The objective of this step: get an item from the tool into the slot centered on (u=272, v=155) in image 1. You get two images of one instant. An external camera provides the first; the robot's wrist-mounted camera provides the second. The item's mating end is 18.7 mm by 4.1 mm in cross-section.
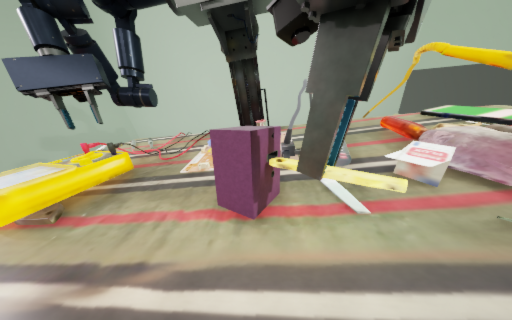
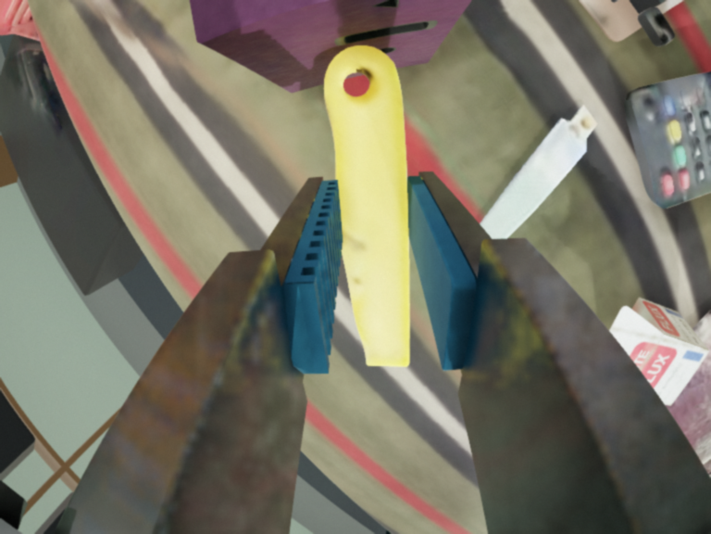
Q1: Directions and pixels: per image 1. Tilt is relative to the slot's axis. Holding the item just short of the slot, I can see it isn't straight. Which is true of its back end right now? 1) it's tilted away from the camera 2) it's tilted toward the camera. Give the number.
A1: 2
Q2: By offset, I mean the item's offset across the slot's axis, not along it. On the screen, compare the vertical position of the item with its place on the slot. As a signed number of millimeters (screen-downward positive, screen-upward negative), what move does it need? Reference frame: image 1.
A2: -4.8 mm
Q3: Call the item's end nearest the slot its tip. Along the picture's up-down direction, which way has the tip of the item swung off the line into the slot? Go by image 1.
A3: Upward
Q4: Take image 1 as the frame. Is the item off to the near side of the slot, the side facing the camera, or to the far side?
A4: near
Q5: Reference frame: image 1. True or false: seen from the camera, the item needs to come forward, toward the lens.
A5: False
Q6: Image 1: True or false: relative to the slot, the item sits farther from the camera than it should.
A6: False
